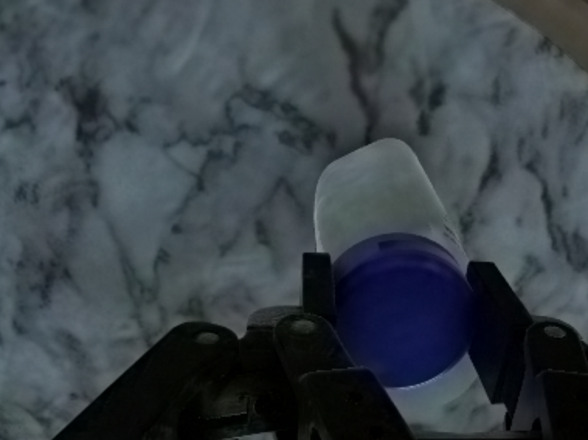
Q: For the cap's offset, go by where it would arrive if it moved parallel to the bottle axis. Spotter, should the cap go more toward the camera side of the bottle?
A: No
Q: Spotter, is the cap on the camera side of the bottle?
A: Yes
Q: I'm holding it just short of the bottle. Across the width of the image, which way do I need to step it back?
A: To the right.
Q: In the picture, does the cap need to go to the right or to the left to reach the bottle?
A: It needs to go to the right.
